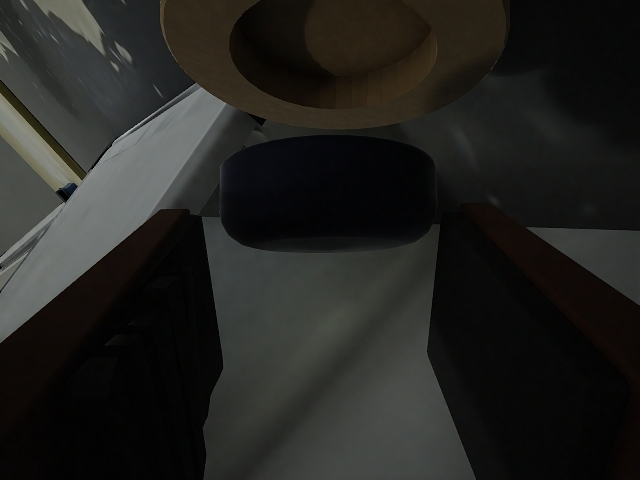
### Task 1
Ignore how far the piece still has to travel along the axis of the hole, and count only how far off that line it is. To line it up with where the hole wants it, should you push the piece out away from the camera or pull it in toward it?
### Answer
Push out

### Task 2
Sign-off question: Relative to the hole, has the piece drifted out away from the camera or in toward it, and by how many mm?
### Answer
In toward the camera, 1.9 mm

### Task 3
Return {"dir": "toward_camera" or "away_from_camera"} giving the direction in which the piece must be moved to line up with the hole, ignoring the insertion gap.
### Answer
{"dir": "away_from_camera"}

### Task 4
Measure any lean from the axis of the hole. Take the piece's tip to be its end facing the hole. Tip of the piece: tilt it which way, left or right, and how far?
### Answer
3° to the right

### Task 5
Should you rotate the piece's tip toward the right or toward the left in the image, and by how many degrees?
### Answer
Toward the right, 3°

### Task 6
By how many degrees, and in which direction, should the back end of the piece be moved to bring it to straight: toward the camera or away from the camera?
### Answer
3°, toward the camera
